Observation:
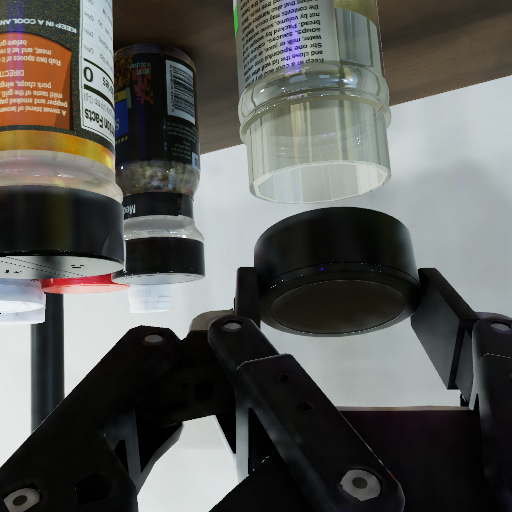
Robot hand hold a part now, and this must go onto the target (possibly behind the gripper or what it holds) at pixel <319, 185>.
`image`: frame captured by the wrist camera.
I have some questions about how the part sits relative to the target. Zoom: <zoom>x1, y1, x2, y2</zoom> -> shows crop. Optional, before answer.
<zoom>170, 90, 450, 370</zoom>
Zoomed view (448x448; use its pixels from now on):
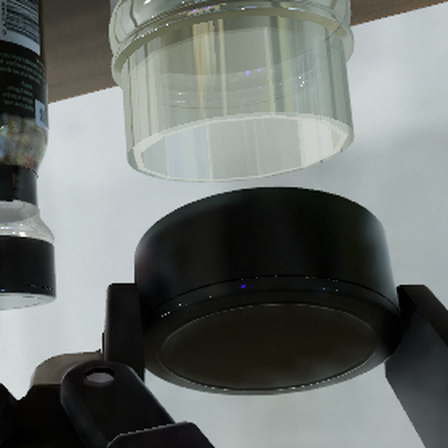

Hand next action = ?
Tilt the part's rear end 21 degrees away from the viewer, pivoting on its leading end. Move the part 2.2 mm to the left and 2.1 mm away from the viewer. Then push it straight on.
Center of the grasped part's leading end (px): (258,257)
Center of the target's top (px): (238,152)
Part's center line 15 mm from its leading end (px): (263,319)
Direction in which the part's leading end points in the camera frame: [0.00, -0.87, 0.49]
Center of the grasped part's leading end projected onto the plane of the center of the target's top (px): (248,148)
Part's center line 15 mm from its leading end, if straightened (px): (264,326)
